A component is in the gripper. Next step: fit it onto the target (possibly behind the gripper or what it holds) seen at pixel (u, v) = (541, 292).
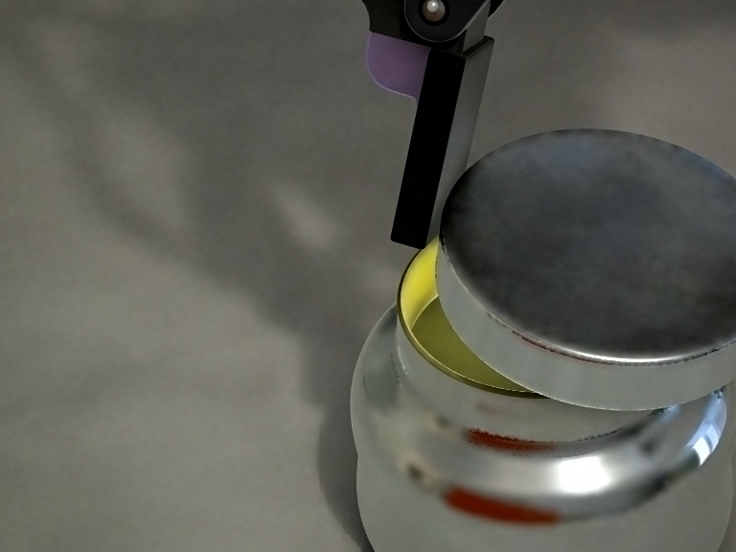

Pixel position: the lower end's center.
x=601, y=283
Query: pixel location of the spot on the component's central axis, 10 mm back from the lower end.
x=609, y=245
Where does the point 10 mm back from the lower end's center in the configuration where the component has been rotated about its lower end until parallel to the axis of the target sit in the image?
x=603, y=243
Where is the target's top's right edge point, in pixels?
x=690, y=294
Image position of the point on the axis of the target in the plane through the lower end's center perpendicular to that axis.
x=541, y=259
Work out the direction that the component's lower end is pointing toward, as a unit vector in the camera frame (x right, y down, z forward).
[-0.04, 0.71, 0.70]
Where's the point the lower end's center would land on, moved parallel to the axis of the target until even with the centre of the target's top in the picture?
x=600, y=316
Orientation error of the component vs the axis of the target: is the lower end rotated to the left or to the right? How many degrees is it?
Left, 7°
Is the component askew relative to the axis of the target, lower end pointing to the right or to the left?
Left
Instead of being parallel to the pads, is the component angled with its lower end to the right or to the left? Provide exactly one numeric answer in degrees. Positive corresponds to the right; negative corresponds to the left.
-1
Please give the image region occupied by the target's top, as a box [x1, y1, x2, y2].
[396, 203, 686, 395]
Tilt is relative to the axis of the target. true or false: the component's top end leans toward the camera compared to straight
true
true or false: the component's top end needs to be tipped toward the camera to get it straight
false
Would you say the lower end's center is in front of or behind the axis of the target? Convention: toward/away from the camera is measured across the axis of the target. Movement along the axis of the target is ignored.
In front
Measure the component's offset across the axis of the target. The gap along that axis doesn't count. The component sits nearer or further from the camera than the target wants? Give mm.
Nearer, 6.8 mm.
